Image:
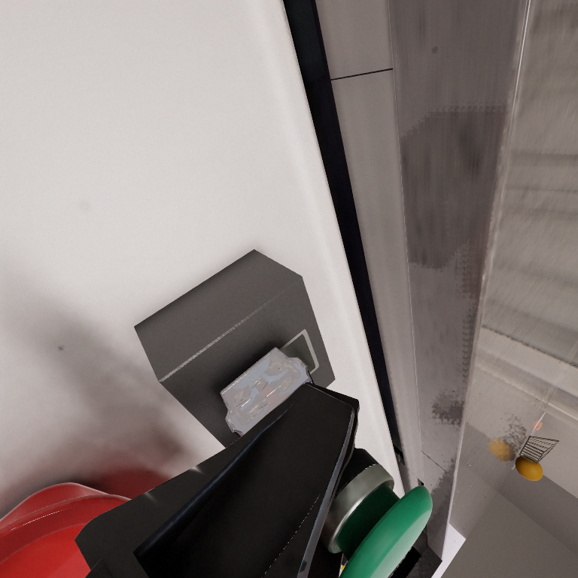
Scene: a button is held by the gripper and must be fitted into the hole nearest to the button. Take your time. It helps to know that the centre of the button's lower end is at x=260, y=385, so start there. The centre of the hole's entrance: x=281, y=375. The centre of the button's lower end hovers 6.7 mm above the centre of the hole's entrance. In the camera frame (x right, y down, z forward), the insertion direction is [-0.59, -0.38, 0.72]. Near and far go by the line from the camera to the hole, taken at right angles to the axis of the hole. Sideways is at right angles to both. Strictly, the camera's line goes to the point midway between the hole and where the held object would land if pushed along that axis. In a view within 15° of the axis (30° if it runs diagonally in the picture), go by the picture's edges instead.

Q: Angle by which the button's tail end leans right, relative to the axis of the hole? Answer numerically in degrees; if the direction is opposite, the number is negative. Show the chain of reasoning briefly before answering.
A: Leading end at x=260, y=385
50 mm back along its center line: x=335, y=479
If it were straight, that would be at x=337, y=476
The difference has a component of 3.1 px left
At about 3.15 px/mm, that's 3.1 / 3.15 = 1.0 mm
Its tail end leans asin(1.0 / 50) = 1° that way, so its leading end points right
Answer: -1
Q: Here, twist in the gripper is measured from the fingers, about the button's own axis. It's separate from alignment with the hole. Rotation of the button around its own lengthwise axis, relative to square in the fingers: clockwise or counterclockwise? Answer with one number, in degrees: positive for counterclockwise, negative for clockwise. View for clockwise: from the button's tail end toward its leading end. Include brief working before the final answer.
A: Across its leading end, its midline runs from x=233, y=408 to x=285, y=363
Square in the fingers, that would run from x=231, y=406 to x=286, y=365
So it's rolled about 6° counterclockwise
Answer: 6
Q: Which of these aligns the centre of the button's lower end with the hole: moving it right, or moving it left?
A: right
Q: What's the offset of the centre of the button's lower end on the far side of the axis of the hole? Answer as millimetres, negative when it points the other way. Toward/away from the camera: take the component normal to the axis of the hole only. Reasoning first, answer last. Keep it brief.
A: Leading end at x=260, y=385, hole at x=281, y=375
Gap along the axis ≈ 6.7 mm
Pushed straight in, it lands at x=253, y=376
Its miss has a component of 19.1 px towards the camera
Scale that way ≈ 1.27 px/mm
Offset = 19.1 / 1.27 = 15.0 mm
Answer: -15.0
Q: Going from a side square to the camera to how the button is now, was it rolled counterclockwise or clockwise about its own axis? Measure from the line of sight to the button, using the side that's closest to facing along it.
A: clockwise
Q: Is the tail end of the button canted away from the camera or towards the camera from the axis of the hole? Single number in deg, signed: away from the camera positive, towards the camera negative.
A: 0
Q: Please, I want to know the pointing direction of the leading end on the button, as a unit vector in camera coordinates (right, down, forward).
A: [-0.57, -0.39, 0.72]
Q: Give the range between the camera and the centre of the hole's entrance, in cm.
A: 15.9 cm
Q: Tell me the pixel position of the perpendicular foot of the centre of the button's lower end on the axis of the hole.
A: x=289, y=383
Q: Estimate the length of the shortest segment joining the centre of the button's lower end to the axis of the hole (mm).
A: 18.4
